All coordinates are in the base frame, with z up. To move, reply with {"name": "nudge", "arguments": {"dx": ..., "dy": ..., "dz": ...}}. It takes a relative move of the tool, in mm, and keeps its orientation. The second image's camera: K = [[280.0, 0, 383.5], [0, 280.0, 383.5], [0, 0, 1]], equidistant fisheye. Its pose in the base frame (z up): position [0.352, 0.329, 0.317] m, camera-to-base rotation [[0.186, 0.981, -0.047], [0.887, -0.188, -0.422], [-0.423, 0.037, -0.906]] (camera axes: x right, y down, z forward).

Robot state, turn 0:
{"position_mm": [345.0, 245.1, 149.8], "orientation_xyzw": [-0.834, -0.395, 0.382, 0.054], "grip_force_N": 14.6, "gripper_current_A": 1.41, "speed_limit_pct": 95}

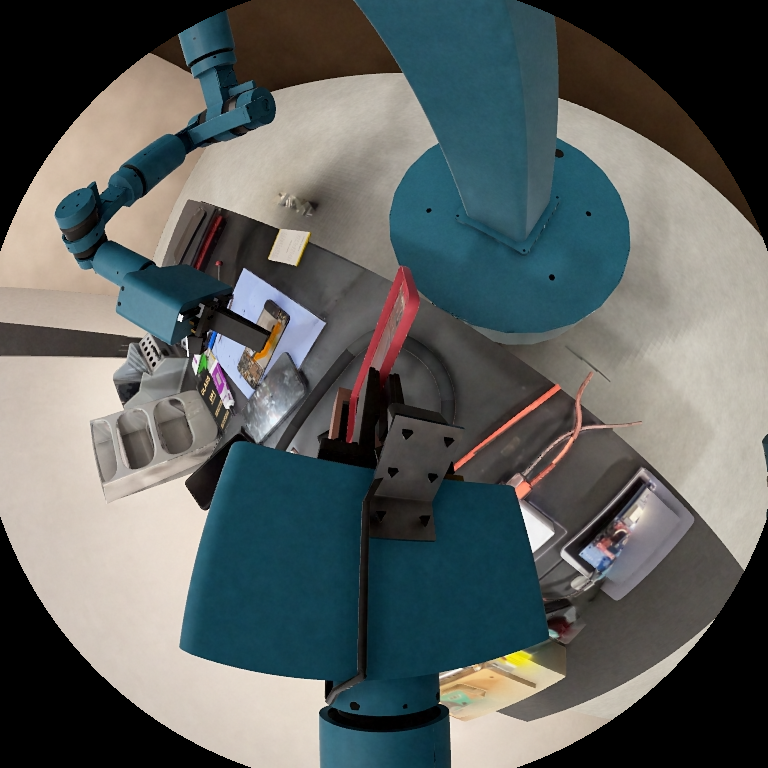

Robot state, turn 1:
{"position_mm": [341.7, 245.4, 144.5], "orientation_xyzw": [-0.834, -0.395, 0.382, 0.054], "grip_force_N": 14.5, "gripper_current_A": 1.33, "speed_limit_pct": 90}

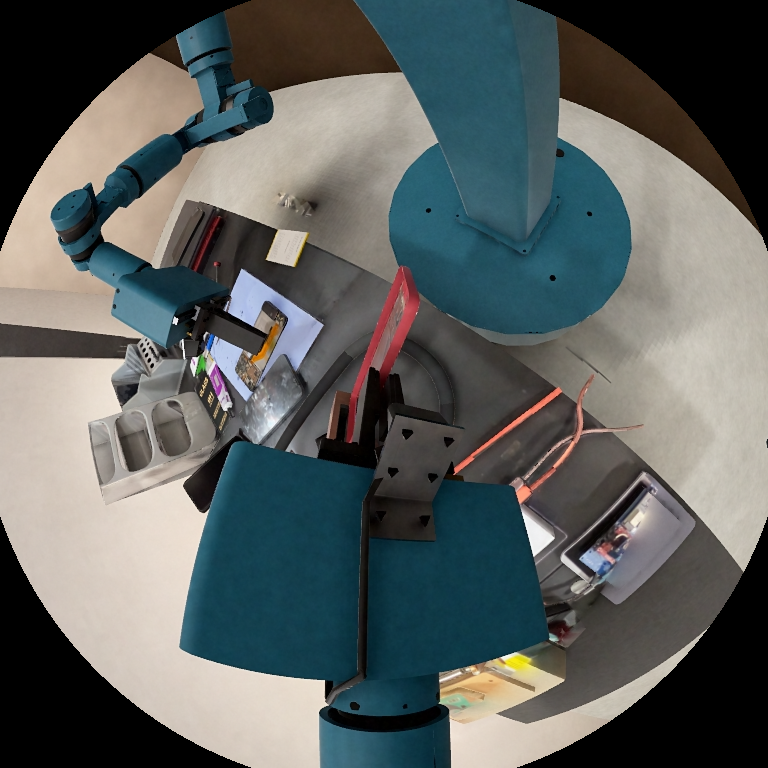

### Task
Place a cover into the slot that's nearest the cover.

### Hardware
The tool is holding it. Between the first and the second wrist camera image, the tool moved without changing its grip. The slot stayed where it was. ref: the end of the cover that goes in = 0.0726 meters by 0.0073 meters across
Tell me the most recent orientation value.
[-0.834, -0.395, 0.382, 0.054]
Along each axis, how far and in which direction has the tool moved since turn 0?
[-3.3, 0.3, -5.3]
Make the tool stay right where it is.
{"name": "nudge", "arguments": {"dx": 0.0, "dy": 0.0, "dz": 0.0}}
